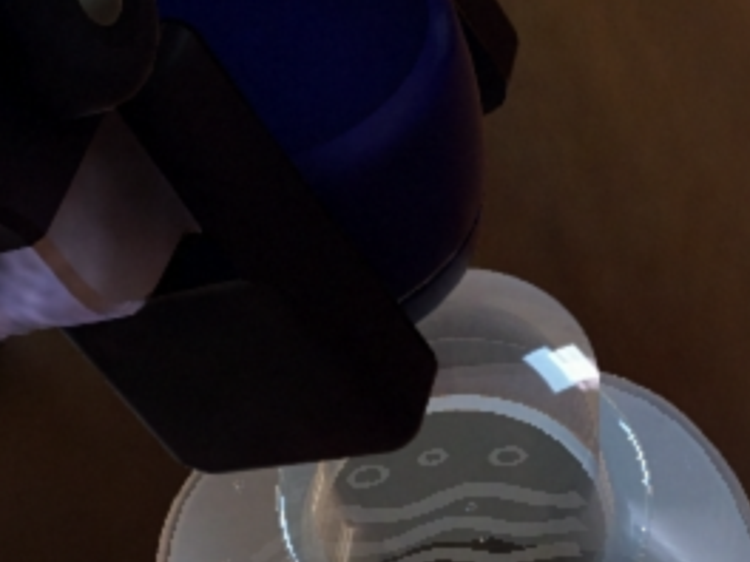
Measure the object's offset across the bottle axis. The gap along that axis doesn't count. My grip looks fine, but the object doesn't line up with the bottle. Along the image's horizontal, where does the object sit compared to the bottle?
To the left of it.

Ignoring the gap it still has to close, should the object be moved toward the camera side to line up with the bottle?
Yes

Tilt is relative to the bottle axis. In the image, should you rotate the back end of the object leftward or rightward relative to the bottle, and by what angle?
Rightward, 5°

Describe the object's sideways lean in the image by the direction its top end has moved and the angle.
Left, 5°

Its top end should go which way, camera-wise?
Toward the camera.

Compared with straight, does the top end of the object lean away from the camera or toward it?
away
